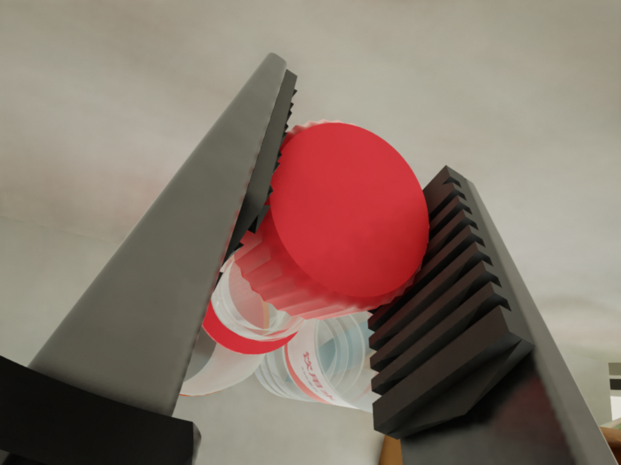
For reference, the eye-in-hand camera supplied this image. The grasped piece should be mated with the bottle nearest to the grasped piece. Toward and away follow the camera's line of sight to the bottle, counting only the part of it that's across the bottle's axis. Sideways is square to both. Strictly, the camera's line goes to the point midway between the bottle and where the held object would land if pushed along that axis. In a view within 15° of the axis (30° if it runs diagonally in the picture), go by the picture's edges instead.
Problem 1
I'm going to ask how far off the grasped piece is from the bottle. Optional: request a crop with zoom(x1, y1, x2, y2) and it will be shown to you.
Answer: zoom(140, 40, 460, 360)
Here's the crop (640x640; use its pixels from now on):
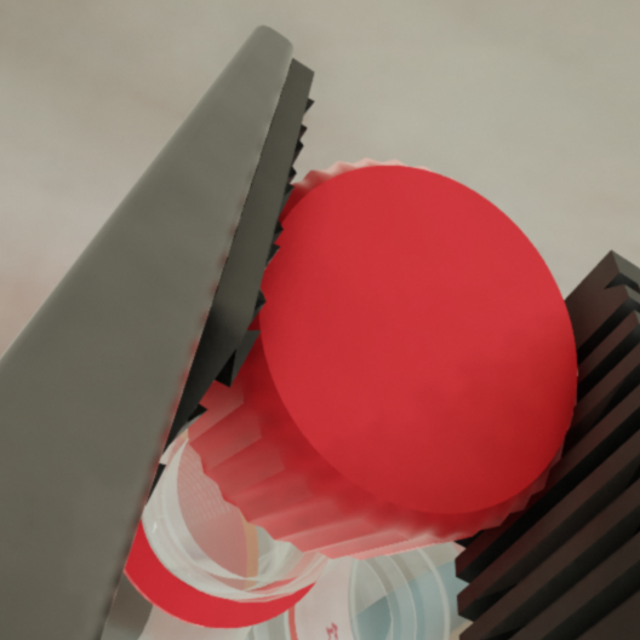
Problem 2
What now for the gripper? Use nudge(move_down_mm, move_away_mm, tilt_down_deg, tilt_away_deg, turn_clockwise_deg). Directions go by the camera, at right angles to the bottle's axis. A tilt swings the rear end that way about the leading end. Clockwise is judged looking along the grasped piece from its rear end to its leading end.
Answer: nudge(5.6, 2.8, 1, 0, 0)
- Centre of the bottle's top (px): x=268, y=486
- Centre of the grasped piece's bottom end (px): x=337, y=389
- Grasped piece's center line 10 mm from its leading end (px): x=390, y=356
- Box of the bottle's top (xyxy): [163, 383, 362, 595]
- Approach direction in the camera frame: [-0.43, 0.26, 0.87]
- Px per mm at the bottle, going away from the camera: 7.8
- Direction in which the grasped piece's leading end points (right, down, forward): [-0.43, 0.27, 0.86]
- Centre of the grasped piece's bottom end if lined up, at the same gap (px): x=389, y=432
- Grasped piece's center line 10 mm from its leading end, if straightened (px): x=390, y=358
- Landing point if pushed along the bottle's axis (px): x=227, y=454
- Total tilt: 0.7 degrees
